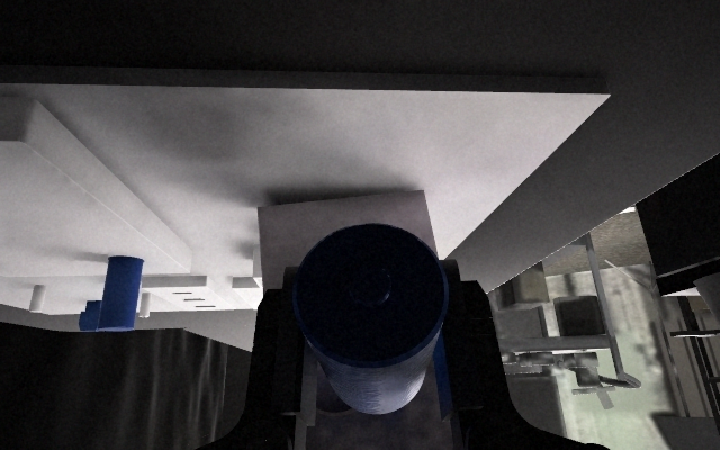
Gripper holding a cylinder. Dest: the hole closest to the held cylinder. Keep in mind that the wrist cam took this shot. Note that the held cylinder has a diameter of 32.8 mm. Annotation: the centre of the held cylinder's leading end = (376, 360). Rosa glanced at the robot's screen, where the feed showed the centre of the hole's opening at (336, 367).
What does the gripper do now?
Swing the cylinder's rear end 7° to the right and 12° toward the bottom of the picture, pivoting on its leading end. Move the cylinder 13 mm to the left and 2 mm toward the bottom of the picture. Then guide it straight in.
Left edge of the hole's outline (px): (291, 367)
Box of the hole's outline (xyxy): [291, 321, 380, 416]
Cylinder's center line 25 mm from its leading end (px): (374, 337)
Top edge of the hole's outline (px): (337, 321)
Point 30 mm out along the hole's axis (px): (338, 364)
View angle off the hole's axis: 2°

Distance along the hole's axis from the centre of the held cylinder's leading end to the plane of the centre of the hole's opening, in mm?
Hard to tell when looking along the axis: roughly 16 to 34 mm. A side view would settle it.
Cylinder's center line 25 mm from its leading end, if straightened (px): (386, 357)
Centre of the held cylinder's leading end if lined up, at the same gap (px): (337, 365)
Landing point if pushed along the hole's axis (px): (369, 362)
